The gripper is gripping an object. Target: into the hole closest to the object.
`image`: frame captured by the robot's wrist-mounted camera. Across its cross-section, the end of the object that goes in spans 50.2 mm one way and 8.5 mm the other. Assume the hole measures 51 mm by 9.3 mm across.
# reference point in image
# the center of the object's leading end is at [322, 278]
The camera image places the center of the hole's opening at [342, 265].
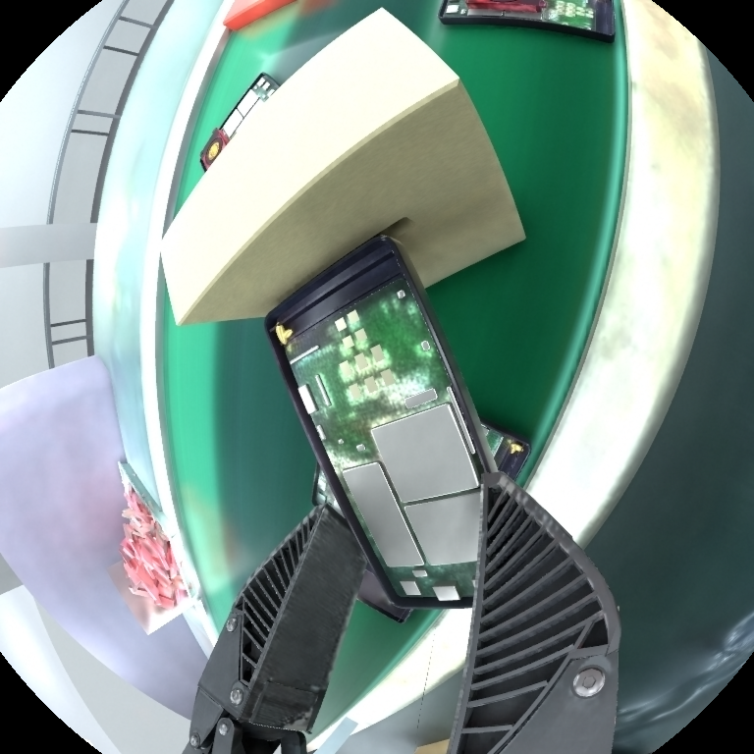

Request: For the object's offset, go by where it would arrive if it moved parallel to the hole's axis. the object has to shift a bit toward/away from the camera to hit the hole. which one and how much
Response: away, 4.2 mm

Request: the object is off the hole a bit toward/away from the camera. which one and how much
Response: toward, 4.2 mm

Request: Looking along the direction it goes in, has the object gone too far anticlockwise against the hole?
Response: No

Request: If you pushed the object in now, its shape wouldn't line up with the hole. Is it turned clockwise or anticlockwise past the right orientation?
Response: It's turned clockwise past it.

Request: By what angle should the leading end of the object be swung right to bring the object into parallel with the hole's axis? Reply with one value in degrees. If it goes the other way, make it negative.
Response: 1
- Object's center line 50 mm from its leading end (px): [391, 442]
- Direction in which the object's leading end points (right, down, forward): [-0.39, -0.92, 0.01]
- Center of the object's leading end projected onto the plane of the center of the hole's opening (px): [318, 269]
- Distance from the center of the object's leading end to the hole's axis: 8.0 mm
